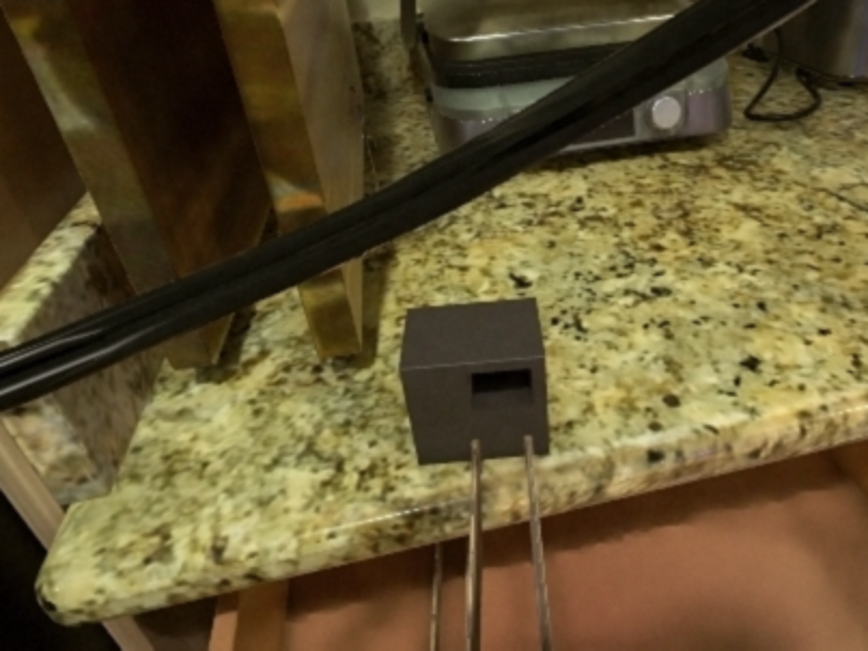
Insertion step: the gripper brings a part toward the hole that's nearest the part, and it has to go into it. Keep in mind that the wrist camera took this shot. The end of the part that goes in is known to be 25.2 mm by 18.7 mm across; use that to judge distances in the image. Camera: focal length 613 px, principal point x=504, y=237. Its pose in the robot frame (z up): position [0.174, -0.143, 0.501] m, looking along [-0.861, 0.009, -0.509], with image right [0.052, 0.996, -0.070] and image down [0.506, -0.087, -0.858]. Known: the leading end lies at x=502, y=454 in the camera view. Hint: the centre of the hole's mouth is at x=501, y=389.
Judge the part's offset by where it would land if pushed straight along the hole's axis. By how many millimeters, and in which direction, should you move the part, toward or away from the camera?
6.5 mm toward the camera

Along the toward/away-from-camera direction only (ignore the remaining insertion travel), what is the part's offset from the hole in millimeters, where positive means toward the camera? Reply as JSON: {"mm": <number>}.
{"mm": -6.5}

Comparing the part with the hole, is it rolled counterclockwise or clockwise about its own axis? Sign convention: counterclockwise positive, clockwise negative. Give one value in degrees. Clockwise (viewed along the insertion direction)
-1

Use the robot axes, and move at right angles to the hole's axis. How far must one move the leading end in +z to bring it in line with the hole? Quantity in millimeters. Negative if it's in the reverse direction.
6.4

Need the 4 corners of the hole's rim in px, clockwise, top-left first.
x=467, y=374, x=531, y=368, x=533, y=404, x=472, y=409

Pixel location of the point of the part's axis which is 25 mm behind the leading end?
x=504, y=495

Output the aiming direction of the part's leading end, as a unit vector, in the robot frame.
[-0.97, 0.01, -0.24]

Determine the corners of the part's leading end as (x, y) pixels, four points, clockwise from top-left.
x=471, y=438, x=531, y=433, x=533, y=470, x=475, y=474

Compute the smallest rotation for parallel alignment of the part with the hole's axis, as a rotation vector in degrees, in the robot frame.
[0, 14, 1]

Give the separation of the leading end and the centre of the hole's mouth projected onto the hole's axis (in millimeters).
31.0 mm

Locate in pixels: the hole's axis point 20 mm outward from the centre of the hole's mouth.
x=503, y=423

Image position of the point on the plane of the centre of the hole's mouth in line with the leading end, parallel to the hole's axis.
x=499, y=399

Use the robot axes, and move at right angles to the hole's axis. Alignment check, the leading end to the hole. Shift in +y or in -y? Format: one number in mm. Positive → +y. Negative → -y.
1.2

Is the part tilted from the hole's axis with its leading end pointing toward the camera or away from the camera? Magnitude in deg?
away, 14 deg

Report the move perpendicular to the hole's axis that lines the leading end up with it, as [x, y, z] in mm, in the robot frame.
[0.0, 1.2, 6.4]
